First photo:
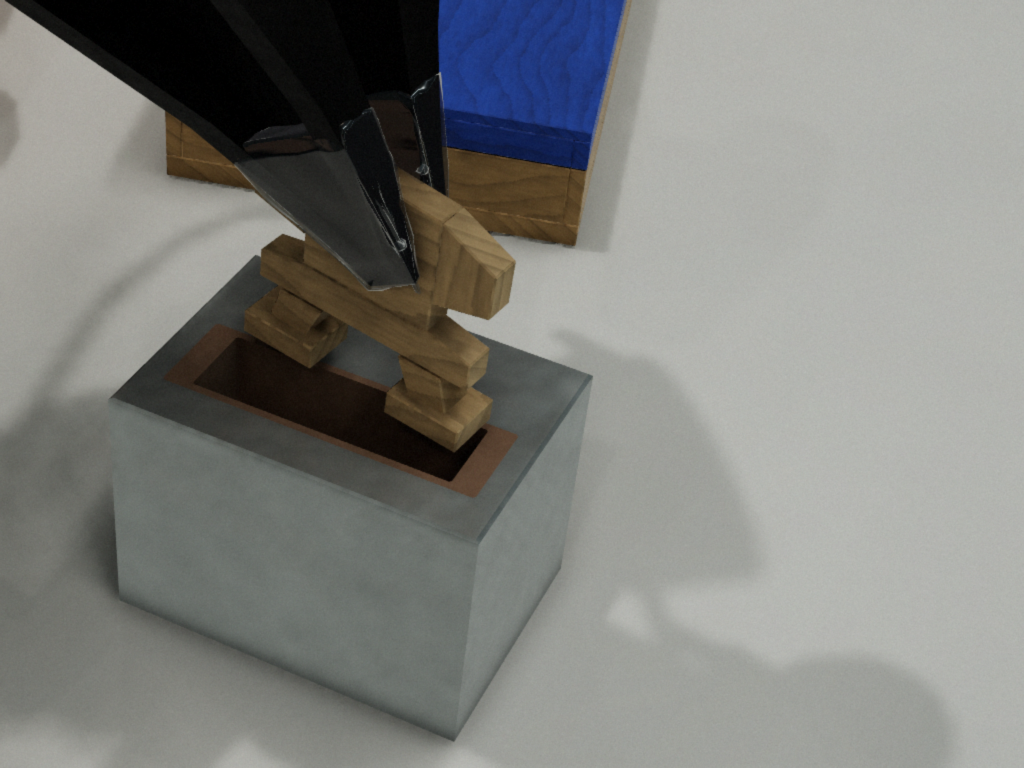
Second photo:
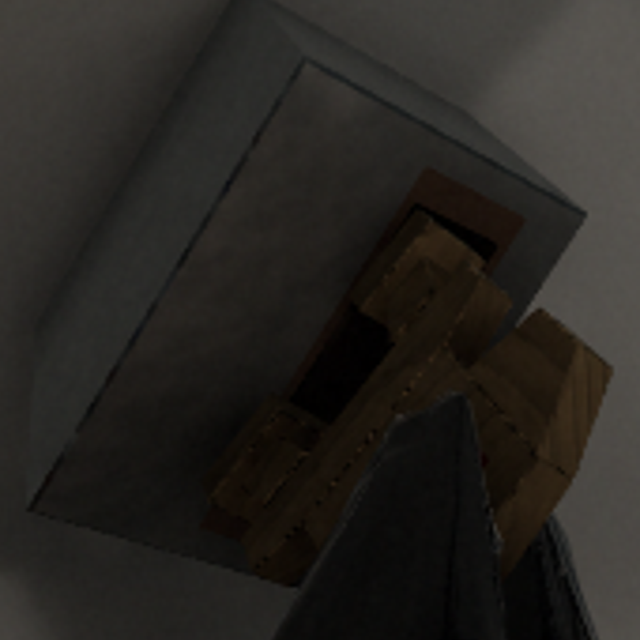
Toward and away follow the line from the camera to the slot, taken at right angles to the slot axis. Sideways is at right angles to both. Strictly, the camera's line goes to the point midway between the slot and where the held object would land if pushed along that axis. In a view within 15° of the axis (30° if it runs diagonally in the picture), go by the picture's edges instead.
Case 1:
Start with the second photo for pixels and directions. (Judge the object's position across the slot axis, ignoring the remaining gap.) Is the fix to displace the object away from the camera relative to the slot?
Yes
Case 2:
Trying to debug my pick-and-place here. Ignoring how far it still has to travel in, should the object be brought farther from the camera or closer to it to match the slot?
Farther
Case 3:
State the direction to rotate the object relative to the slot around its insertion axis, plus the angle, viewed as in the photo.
counterclockwise, 9°
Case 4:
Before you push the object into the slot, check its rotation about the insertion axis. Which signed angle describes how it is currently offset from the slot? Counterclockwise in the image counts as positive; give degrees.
-9°
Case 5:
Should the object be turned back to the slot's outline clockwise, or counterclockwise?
counterclockwise
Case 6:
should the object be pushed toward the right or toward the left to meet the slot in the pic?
toward the right
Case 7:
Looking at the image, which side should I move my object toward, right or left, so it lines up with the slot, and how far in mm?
Right, 2.4 mm
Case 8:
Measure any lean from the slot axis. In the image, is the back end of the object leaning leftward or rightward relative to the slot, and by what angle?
Rightward, 4°
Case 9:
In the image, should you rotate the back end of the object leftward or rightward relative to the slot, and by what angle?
Leftward, 4°
